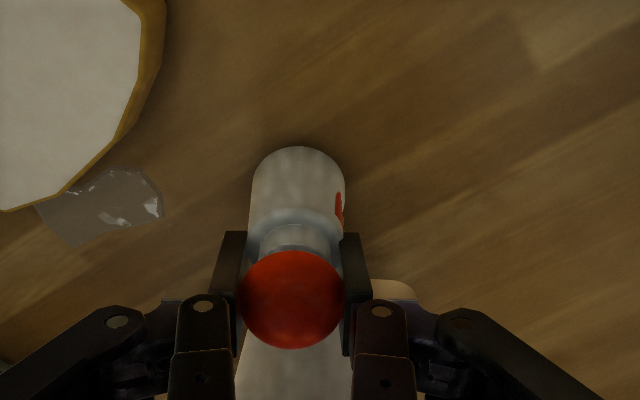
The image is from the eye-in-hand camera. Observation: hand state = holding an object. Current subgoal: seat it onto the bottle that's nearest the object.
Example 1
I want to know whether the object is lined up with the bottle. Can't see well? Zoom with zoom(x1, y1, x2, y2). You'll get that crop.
zoom(210, 170, 380, 340)
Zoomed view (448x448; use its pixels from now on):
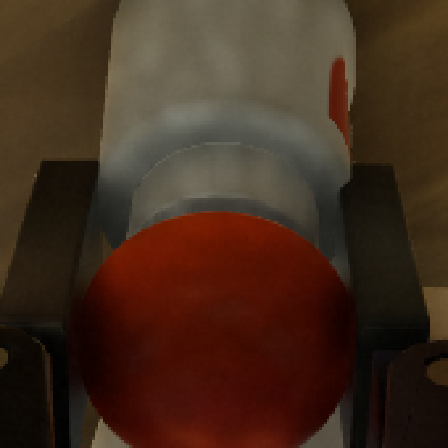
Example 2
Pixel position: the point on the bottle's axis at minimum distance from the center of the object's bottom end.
(219, 310)
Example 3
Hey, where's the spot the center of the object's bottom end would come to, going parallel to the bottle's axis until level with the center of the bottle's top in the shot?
(219, 290)
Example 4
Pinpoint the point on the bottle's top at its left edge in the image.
(121, 269)
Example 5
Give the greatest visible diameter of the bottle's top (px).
197
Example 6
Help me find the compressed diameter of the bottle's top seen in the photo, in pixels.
150
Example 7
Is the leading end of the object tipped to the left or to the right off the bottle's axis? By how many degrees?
1° left
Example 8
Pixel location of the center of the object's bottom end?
(217, 326)
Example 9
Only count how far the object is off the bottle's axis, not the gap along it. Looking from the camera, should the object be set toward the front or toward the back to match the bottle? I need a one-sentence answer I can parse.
It should be set toward the front.
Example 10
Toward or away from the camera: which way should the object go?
Toward the camera
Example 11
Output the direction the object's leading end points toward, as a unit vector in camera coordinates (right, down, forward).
[-0.04, -0.42, 0.91]
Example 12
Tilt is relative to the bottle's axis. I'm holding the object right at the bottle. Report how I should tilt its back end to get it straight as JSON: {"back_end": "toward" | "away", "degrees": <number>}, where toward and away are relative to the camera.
{"back_end": "away", "degrees": 8}
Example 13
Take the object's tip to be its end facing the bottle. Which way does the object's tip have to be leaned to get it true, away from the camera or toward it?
Toward
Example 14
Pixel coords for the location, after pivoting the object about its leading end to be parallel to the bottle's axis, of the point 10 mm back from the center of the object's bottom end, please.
(213, 393)
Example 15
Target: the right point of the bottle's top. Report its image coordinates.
(320, 278)
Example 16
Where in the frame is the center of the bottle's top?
(221, 274)
